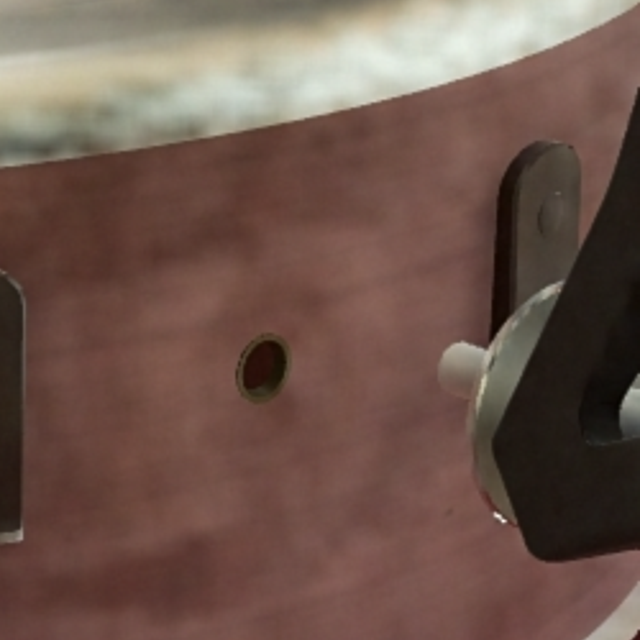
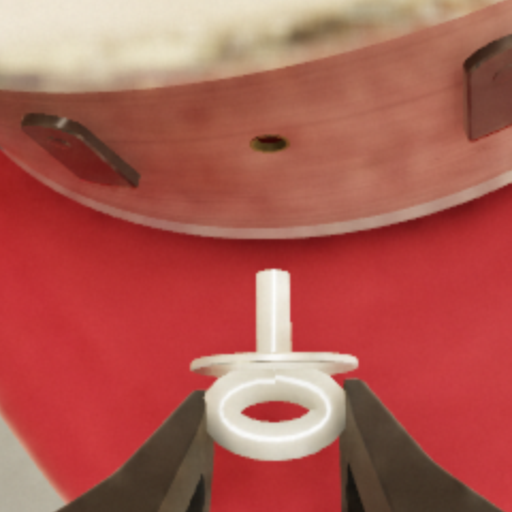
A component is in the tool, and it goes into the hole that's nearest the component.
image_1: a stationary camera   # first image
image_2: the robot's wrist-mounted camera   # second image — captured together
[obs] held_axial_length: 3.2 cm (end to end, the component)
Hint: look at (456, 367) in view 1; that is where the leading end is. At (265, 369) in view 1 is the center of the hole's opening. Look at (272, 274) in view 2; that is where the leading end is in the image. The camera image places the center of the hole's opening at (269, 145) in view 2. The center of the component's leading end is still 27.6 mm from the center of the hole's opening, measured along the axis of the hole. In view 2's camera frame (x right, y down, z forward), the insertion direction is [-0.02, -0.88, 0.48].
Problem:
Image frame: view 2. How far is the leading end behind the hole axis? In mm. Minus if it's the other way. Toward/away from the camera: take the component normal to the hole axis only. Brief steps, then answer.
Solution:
View 2: leading end at (272, 274), hole at (269, 145)
View 1: leading end at (456, 367), hole at (265, 369)
Let g be the gap along the axis, d the offset away from view 2's camera, and s the offset to the right in view 2
s ≈ -0.2 mm
In view 2 it looks 22.0 mm out along the axis: 0.91 g + 0.42 d = 22.0
In view 1 it looks -7.3 mm across the axis (down is positive): 0.98 d - 0.19 s = -7.3
Solving: g = 27.6 mm, d = -7.5 mm
Answer: -7.5
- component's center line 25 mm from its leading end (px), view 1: (627, 427)
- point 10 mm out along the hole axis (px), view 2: (271, 192)
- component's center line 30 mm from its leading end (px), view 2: (275, 451)
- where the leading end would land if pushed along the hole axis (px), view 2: (268, 128)
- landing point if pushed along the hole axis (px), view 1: (279, 303)
